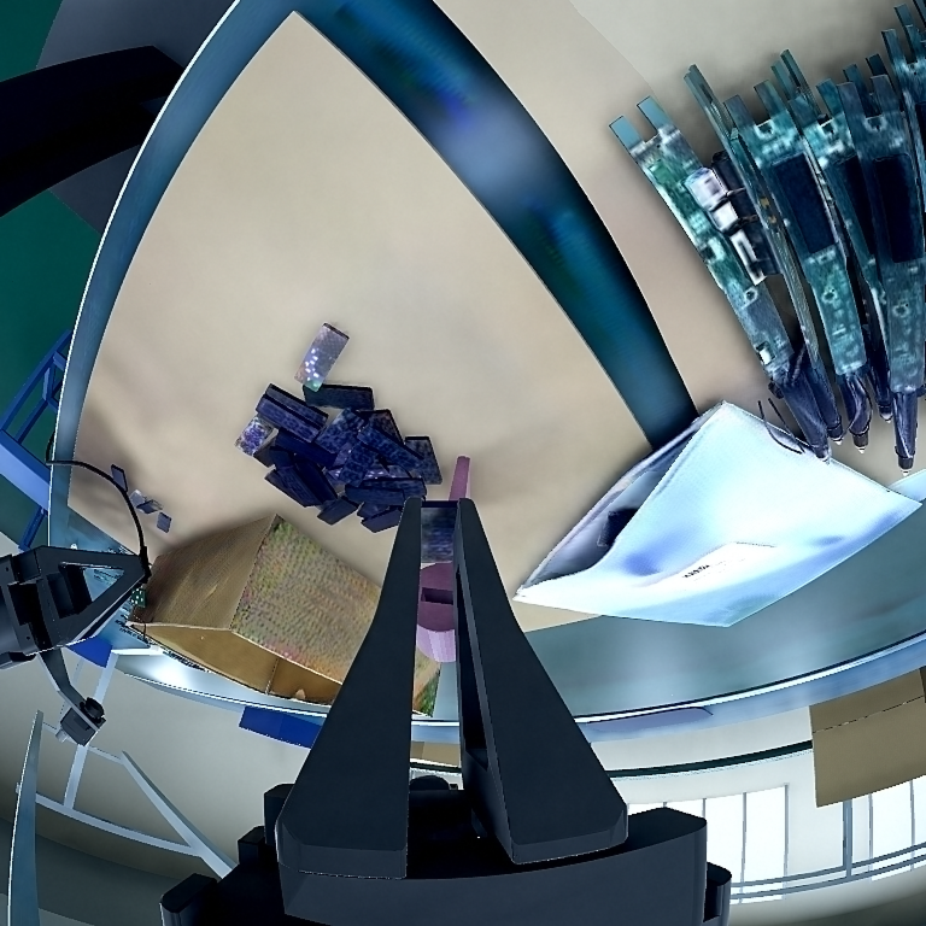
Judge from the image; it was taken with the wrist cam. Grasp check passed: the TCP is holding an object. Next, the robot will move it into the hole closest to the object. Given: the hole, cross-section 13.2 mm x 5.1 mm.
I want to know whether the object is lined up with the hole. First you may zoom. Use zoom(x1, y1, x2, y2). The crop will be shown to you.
zoom(370, 460, 540, 630)
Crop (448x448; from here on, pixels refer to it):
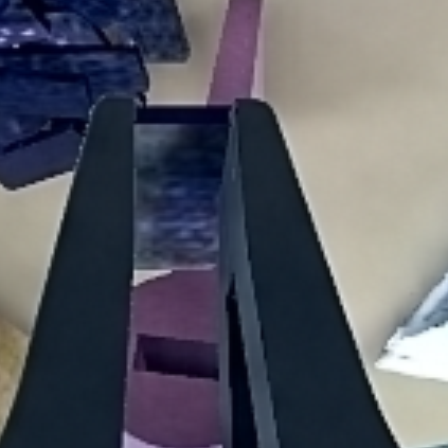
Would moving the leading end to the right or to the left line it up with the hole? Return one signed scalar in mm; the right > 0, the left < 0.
0.6
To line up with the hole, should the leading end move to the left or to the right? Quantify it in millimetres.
0.6 mm right
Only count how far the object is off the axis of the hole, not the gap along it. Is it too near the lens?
No
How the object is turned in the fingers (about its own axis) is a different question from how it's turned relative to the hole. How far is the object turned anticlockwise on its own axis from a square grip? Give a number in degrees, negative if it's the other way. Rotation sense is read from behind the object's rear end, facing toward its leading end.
2
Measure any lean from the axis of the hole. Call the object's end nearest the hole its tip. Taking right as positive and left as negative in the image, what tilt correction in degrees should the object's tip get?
6°
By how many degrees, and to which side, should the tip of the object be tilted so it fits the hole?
6° to the right
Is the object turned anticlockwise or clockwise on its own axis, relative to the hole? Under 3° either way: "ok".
anticlockwise
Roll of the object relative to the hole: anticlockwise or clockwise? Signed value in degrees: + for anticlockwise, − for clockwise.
12
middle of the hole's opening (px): (186, 357)
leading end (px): (168, 261)
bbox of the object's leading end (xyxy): [121, 252, 215, 270]
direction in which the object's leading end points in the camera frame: [-0.10, 0.65, 0.75]
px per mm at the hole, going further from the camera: 7.2
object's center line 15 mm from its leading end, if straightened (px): (158, 188)
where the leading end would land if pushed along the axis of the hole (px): (180, 346)
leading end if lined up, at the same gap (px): (175, 274)
